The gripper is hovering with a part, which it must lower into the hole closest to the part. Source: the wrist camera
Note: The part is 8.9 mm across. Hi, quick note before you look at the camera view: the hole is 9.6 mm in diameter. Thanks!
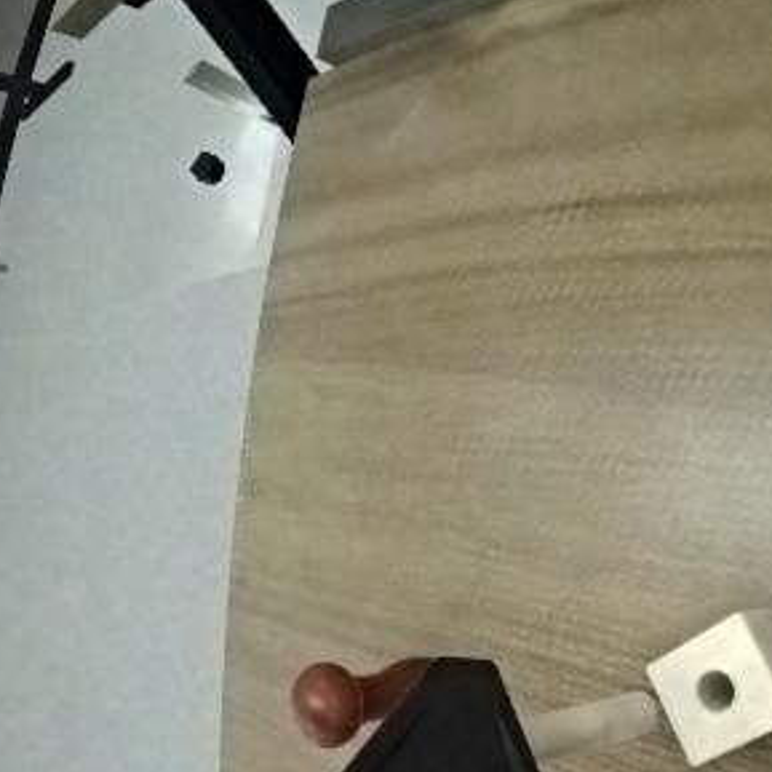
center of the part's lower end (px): (642, 711)
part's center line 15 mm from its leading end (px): (588, 726)
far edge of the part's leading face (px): (627, 716)
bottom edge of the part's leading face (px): (647, 732)
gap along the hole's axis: 36.1 mm
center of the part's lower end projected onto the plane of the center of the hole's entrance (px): (714, 691)
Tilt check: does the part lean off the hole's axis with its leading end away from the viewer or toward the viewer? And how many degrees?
15° toward
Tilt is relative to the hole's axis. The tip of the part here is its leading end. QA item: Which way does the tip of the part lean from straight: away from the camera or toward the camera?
The tip leans 15° toward the camera.
